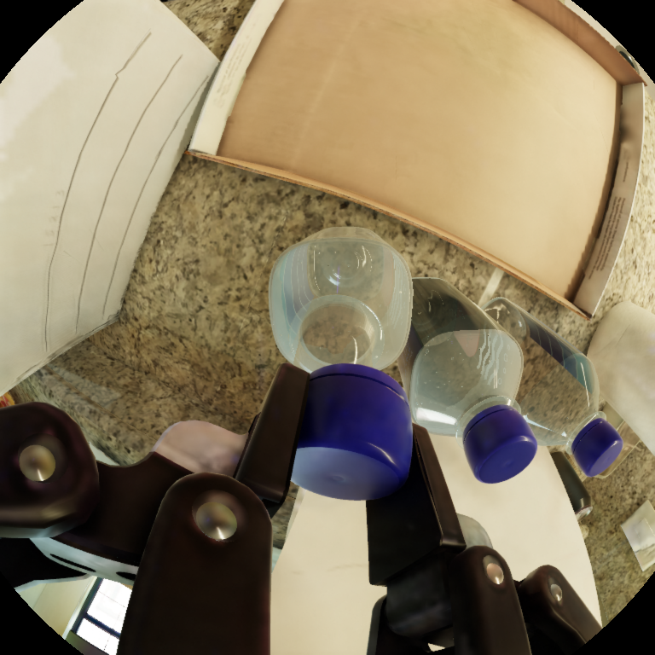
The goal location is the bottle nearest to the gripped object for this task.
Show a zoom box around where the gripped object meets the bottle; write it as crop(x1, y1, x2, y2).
crop(260, 260, 530, 530)
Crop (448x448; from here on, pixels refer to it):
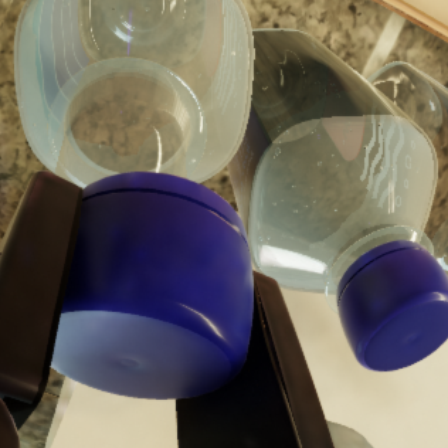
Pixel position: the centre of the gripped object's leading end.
[154, 237]
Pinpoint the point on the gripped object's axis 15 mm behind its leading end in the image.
[138, 319]
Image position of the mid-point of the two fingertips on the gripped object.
[135, 269]
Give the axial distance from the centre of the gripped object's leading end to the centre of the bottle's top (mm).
10.8
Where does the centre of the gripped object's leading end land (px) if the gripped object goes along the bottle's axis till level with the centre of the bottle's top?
[154, 198]
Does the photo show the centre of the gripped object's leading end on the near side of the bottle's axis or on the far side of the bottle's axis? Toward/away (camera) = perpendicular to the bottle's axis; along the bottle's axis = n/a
far side
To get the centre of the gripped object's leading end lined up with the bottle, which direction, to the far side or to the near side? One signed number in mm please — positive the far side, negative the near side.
-3.0
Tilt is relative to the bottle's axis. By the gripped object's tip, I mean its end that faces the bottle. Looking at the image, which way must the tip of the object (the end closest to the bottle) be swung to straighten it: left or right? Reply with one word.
left
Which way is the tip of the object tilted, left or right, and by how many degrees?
Right, 7 degrees
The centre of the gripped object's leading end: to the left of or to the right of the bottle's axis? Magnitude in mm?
6.2 mm right
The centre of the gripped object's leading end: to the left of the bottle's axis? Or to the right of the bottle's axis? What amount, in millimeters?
6.2 mm right
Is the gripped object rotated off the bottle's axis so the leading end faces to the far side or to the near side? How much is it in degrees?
12 deg to the near side
